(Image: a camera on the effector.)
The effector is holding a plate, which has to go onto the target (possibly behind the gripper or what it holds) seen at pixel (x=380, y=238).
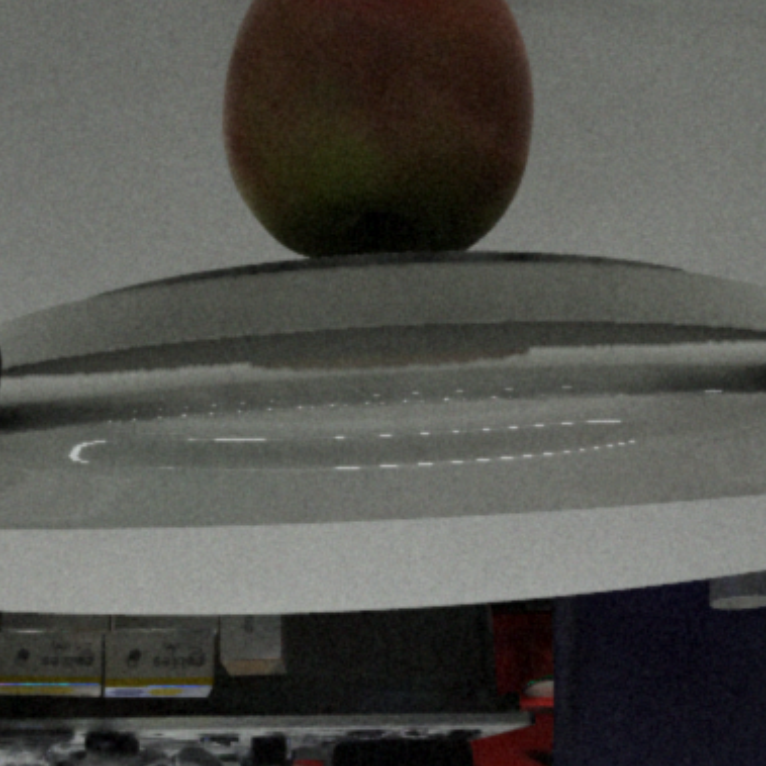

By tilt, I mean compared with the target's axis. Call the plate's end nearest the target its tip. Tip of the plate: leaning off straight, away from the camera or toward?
Toward
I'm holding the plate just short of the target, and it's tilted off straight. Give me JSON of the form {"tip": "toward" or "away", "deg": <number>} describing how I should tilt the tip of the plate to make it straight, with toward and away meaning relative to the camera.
{"tip": "away", "deg": 11}
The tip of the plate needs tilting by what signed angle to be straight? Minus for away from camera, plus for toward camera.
-11°
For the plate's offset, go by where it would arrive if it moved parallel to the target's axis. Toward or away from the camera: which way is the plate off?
Toward the camera
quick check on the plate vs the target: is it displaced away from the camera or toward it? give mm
toward the camera, 7 mm
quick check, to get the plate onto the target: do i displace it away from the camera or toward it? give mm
away from the camera, 7 mm
